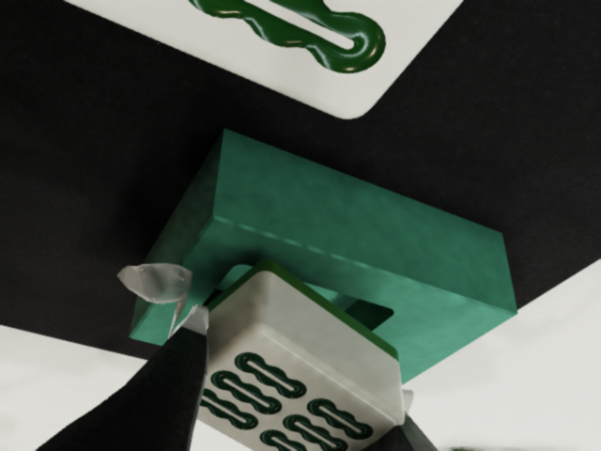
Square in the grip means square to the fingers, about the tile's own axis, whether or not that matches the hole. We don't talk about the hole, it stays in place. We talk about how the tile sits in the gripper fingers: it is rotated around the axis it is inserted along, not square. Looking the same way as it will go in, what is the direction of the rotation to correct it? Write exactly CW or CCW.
CCW
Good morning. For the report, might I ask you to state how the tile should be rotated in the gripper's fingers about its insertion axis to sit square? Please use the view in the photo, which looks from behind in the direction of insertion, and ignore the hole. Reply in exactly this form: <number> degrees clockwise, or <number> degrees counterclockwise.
13 degrees counterclockwise
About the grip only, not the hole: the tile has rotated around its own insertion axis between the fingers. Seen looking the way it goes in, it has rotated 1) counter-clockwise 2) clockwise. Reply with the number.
2
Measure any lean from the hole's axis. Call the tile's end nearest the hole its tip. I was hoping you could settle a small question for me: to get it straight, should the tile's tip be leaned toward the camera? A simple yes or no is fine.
Yes
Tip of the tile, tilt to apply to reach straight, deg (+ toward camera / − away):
16°
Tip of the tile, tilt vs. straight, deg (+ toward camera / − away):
-16°
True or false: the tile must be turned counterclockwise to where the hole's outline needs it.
True
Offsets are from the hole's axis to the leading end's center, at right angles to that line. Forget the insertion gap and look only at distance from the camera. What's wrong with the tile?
Too close to the camera.
